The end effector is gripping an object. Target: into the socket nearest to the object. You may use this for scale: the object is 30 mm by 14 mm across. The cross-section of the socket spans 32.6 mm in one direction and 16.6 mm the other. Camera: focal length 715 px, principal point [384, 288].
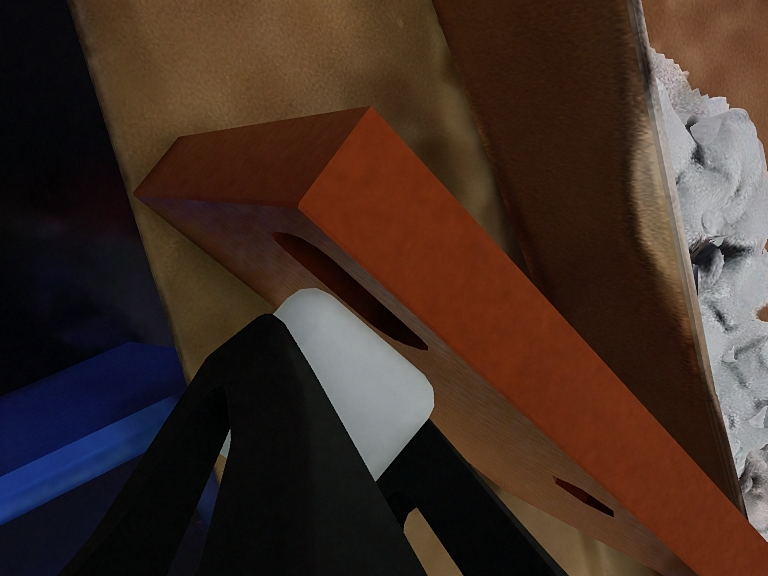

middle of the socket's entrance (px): [351, 293]
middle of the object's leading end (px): [377, 335]
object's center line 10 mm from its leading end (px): [337, 381]
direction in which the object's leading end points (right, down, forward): [0.65, -0.76, 0.08]
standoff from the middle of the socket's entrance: 3.3 mm
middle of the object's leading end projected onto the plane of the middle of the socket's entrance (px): [388, 318]

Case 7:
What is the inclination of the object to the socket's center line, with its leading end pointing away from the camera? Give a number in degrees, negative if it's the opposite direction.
-9

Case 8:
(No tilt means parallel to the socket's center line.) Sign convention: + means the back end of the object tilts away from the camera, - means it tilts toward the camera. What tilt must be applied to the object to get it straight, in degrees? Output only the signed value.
-9

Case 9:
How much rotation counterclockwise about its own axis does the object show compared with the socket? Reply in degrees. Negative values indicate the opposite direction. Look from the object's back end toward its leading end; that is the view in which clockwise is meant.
+17

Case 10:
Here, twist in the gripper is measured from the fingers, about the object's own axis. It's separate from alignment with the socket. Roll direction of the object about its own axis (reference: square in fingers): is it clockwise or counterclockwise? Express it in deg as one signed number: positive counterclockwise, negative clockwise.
+16

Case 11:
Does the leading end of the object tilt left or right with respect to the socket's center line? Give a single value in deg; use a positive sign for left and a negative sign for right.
-6

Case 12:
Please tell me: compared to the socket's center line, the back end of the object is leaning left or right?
left
